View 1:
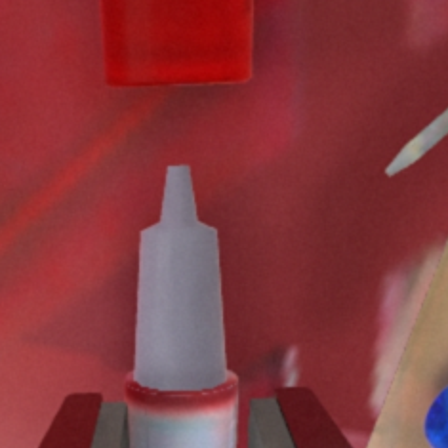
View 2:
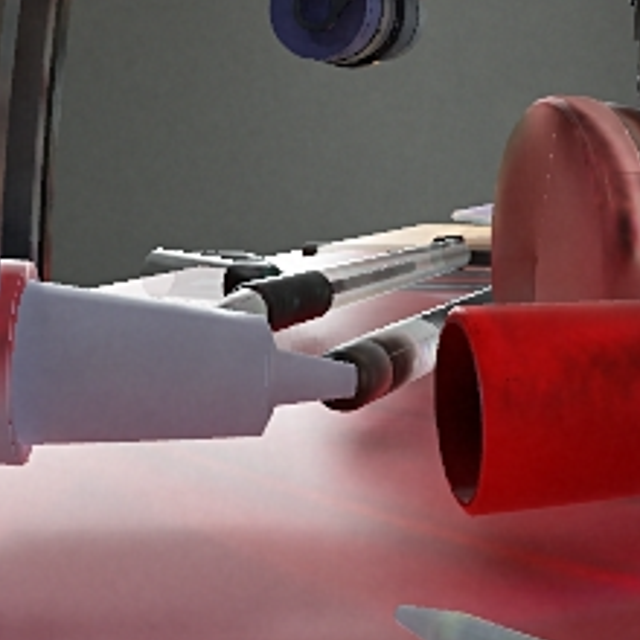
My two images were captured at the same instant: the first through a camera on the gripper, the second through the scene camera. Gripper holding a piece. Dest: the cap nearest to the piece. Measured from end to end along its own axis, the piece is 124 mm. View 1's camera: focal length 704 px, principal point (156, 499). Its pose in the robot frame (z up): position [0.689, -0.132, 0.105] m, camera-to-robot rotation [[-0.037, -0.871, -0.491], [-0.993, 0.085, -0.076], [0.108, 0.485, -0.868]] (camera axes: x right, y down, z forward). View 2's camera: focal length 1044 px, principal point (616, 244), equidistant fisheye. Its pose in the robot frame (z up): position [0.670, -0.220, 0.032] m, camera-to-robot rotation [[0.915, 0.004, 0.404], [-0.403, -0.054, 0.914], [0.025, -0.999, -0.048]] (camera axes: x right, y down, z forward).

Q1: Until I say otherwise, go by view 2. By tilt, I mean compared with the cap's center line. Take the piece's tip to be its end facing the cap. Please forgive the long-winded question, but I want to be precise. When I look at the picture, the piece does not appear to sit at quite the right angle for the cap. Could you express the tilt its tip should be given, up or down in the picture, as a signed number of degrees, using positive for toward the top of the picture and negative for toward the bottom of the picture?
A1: +5°

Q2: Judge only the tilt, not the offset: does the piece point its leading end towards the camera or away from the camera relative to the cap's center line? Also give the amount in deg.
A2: 1 degree towards

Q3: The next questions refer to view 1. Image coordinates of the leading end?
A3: (178, 165)

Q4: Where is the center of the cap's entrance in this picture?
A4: (177, 85)

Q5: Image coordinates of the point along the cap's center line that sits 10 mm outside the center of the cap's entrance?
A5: (179, 184)

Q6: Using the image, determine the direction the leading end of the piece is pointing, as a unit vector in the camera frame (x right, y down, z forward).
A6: [-0.01, -0.90, -0.43]

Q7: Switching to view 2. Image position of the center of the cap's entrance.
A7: (456, 411)

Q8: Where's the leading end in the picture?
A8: (354, 380)

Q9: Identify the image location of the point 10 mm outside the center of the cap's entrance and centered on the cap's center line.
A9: (326, 419)

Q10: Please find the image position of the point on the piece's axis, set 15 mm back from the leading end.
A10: (152, 371)

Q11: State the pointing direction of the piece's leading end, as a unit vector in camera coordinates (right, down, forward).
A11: [0.92, 0.07, 0.38]

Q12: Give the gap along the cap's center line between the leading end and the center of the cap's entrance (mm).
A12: 8

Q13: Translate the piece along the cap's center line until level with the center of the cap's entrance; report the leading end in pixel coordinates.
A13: (454, 375)

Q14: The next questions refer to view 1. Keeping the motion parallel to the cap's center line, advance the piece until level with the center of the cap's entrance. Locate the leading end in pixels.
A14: (177, 85)

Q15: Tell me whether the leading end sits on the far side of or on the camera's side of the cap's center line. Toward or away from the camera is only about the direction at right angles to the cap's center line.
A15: camera's side

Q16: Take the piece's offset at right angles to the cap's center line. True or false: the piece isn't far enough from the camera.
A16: True

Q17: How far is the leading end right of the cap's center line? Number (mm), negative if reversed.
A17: 0
